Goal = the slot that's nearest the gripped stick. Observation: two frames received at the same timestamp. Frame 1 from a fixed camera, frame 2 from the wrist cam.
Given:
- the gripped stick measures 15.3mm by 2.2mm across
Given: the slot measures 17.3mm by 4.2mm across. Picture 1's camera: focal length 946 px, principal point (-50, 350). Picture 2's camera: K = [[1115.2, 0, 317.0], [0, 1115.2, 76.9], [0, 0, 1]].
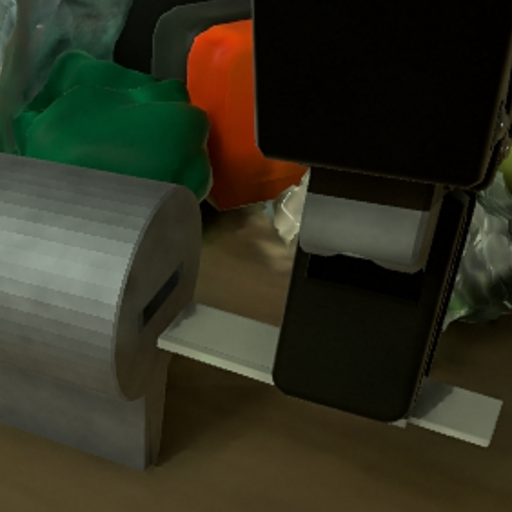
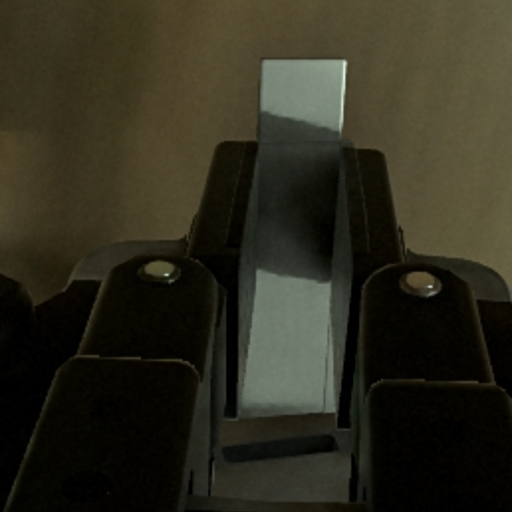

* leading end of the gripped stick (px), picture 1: (173, 322)
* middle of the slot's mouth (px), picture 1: (161, 296)
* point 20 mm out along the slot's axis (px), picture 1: (266, 321)
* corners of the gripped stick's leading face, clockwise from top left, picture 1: (190, 298), (188, 308), (156, 347), (157, 338)
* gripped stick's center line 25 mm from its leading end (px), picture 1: (306, 364)
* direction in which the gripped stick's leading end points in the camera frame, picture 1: [-0.83, -0.31, 0.47]
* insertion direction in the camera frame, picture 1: [-0.83, -0.26, 0.49]
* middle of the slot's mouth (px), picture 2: (280, 448)
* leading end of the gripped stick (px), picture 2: (284, 412)
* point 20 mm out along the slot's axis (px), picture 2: (286, 331)
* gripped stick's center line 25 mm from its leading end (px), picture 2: (293, 261)
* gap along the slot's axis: 0.0032 m
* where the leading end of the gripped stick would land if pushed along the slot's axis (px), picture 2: (284, 430)
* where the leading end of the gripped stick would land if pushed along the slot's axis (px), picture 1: (157, 318)

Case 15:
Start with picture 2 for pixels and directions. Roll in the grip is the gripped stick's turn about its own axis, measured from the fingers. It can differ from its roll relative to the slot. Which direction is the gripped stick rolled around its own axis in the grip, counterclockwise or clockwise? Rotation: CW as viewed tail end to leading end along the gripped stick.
counterclockwise

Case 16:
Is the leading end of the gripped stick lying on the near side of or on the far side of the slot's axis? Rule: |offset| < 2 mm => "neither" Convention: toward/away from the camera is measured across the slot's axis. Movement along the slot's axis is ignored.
far side

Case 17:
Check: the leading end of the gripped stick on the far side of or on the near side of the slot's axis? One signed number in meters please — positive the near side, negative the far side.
-0.0045

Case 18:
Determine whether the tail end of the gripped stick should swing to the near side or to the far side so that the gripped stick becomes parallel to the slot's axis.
near side

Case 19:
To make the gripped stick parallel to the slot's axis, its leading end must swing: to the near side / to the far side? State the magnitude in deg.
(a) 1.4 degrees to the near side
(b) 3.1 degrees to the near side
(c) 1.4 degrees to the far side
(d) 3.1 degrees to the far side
d

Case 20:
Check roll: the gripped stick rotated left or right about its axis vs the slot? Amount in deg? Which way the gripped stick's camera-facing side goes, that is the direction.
1.9 degrees left

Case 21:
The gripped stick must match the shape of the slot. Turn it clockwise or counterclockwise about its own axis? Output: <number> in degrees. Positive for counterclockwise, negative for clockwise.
1.9
